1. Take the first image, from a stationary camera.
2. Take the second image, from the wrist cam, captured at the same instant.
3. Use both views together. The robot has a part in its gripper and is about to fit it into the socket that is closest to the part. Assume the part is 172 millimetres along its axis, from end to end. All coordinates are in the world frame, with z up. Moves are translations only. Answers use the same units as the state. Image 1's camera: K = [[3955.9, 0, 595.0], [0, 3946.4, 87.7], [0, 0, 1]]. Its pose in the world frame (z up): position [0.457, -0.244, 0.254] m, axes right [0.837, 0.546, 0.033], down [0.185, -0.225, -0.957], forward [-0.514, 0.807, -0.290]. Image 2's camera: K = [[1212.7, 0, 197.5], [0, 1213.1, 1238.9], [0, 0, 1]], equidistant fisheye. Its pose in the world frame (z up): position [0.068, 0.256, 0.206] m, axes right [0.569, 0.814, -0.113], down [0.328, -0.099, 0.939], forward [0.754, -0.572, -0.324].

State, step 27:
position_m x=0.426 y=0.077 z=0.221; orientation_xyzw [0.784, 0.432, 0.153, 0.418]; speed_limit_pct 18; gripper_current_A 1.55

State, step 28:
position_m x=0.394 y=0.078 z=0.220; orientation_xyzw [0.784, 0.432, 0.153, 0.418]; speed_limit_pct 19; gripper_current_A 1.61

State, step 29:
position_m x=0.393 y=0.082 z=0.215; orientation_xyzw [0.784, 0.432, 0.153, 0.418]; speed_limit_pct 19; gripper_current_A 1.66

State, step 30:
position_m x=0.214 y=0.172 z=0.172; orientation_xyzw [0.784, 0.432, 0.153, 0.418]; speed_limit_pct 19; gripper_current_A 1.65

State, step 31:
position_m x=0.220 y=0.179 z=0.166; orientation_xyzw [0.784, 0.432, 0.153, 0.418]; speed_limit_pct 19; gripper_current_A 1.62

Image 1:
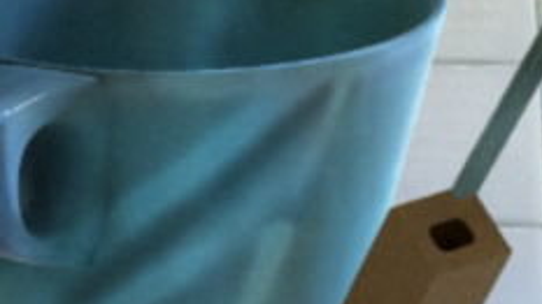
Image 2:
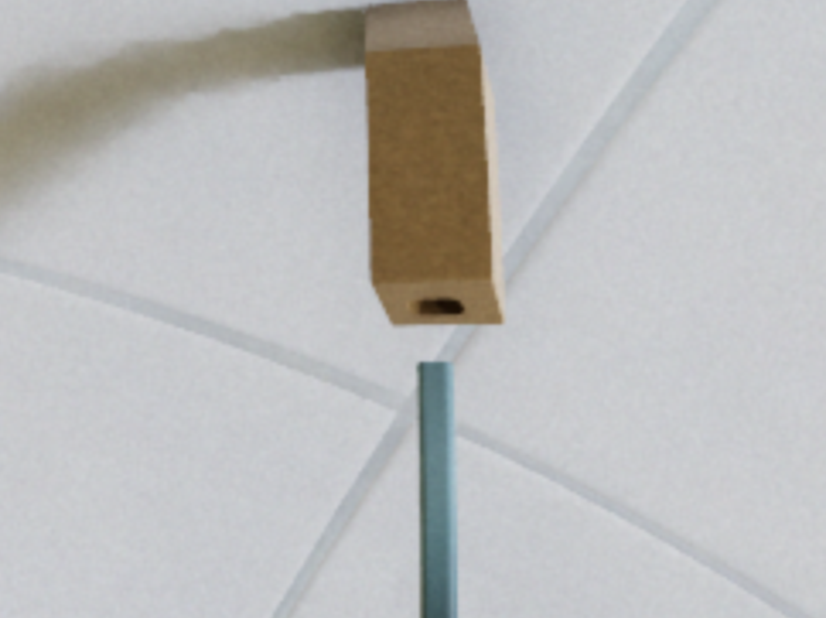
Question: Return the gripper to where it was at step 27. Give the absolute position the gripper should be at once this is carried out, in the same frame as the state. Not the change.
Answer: x=0.426 y=0.077 z=0.221
